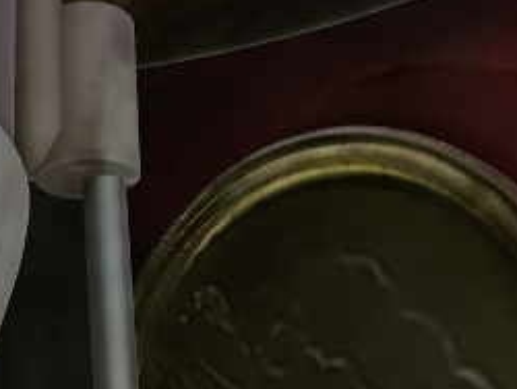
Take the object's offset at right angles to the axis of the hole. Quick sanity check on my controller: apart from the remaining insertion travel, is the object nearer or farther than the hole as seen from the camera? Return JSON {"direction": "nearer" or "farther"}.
{"direction": "nearer"}

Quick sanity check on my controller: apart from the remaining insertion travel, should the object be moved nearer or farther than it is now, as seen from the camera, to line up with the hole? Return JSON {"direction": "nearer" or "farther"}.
{"direction": "farther"}

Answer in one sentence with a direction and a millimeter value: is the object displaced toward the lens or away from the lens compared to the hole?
It is displaced 3 mm toward the lens.

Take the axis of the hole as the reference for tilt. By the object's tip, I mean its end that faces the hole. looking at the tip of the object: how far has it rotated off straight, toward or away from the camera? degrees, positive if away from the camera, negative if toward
-4°

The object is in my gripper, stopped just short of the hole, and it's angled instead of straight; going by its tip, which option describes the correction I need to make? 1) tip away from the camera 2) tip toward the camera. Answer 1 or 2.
1

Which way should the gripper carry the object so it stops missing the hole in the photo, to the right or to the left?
It should carry it to the left.
